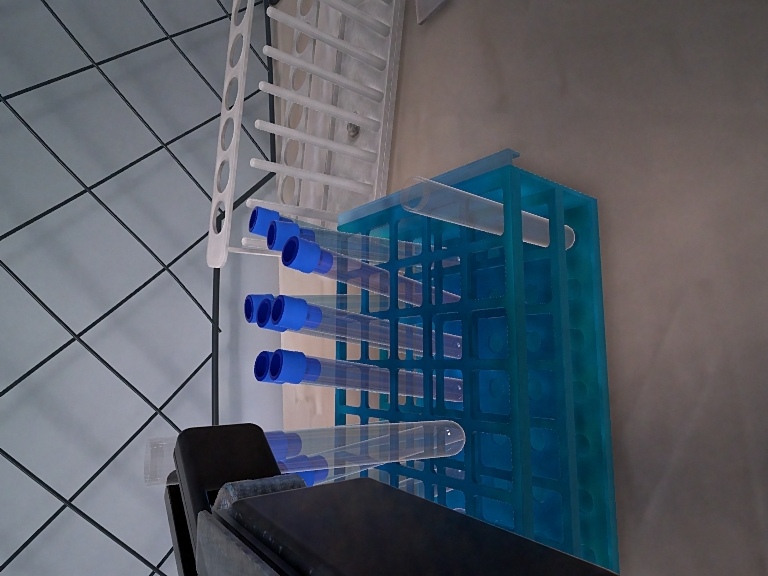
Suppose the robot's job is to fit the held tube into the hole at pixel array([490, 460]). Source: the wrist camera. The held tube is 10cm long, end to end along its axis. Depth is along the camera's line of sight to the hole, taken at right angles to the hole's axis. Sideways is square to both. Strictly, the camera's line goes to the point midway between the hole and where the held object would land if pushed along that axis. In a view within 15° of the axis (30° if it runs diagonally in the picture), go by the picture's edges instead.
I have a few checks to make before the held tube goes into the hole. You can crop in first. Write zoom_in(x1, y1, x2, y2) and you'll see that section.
zoom_in(330, 350, 520, 540)
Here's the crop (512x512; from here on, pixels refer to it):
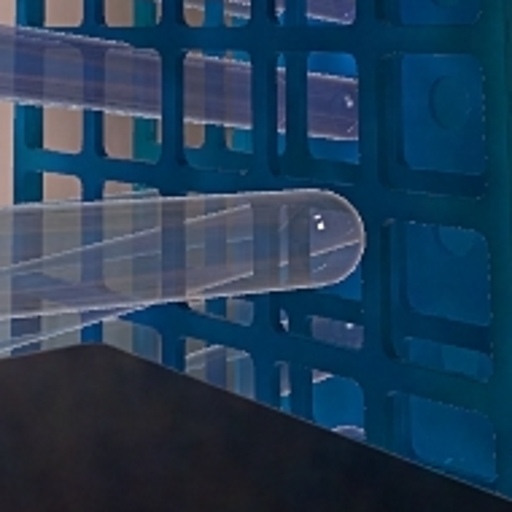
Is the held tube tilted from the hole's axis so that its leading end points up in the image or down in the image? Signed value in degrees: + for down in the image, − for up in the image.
3
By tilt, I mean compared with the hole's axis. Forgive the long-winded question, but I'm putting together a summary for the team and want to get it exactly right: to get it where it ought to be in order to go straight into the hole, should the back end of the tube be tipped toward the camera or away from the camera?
Toward
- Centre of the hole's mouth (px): (432, 297)
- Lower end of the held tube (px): (353, 234)
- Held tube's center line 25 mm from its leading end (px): (192, 247)
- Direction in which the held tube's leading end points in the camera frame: [0.85, 0.09, 0.51]
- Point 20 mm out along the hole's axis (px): (329, 318)
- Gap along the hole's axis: 12.9 mm
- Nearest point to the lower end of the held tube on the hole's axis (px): (368, 310)
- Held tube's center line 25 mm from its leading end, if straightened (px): (210, 254)
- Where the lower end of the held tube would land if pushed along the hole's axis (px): (418, 224)
